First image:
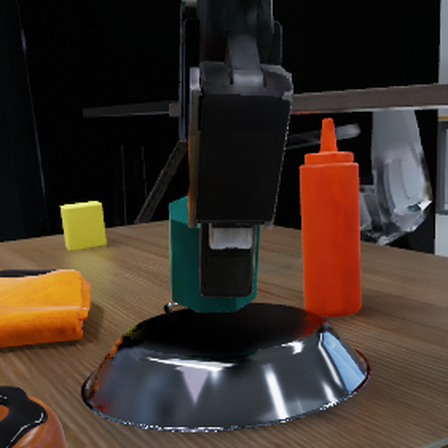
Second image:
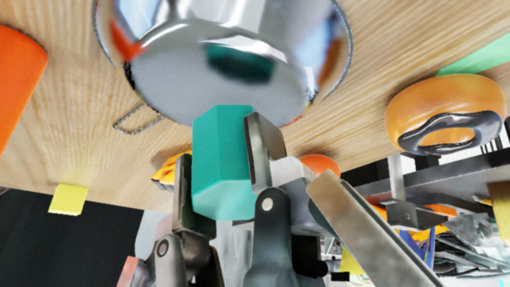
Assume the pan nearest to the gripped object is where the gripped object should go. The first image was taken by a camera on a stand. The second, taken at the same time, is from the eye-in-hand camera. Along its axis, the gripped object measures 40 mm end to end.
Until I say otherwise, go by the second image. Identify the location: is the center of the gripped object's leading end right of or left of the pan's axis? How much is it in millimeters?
7.3 mm right
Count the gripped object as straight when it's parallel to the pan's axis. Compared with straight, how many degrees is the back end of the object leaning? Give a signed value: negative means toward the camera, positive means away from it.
-14.4°
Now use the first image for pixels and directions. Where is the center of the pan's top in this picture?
(226, 325)
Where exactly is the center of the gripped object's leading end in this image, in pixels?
(212, 291)
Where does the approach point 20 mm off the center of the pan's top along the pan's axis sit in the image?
(222, 283)
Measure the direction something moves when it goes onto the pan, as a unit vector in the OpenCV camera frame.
[0.05, 0.95, 0.30]
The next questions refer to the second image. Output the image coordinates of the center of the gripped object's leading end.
(230, 130)
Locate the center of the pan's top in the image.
(220, 98)
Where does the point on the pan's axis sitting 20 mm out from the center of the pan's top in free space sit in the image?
(215, 132)
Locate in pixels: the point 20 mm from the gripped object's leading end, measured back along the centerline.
(233, 163)
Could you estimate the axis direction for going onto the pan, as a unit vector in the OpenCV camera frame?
[0.07, -0.91, 0.41]
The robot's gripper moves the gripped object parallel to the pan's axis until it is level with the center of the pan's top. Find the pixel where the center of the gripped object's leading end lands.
(234, 100)
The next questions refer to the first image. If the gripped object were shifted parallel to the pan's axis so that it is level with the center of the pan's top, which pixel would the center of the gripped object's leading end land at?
(215, 329)
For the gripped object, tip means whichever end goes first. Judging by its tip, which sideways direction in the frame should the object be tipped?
Right
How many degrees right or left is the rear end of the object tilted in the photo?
4.8° right.
